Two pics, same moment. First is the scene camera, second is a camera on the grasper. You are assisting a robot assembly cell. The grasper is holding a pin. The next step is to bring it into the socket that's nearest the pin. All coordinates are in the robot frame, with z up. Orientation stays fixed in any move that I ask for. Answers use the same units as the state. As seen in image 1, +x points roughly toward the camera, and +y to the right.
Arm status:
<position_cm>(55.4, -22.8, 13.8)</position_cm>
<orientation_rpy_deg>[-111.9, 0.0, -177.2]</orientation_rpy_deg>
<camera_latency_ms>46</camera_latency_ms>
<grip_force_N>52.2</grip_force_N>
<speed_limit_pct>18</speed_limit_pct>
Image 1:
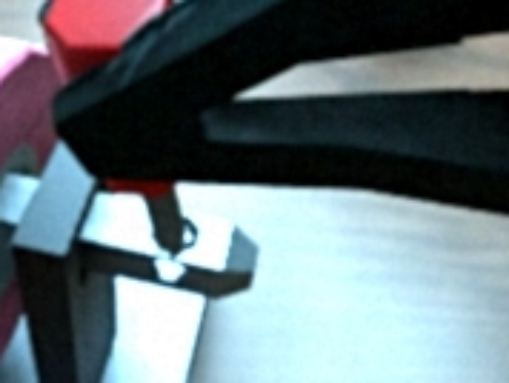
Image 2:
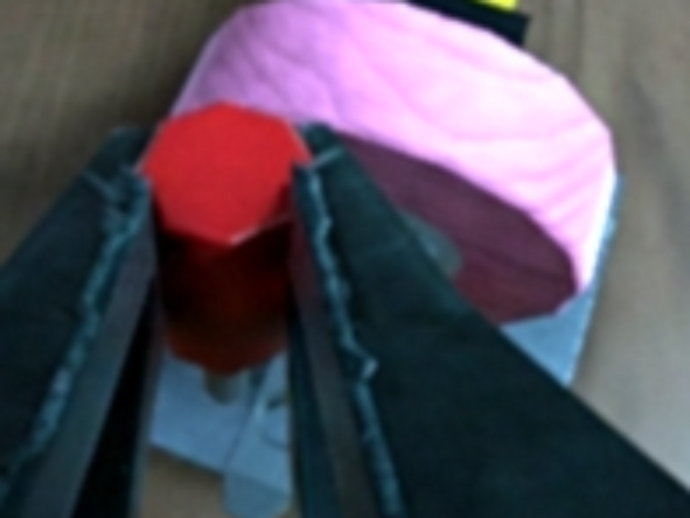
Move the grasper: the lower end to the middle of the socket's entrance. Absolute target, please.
(54.5, -22.7, 13.0)
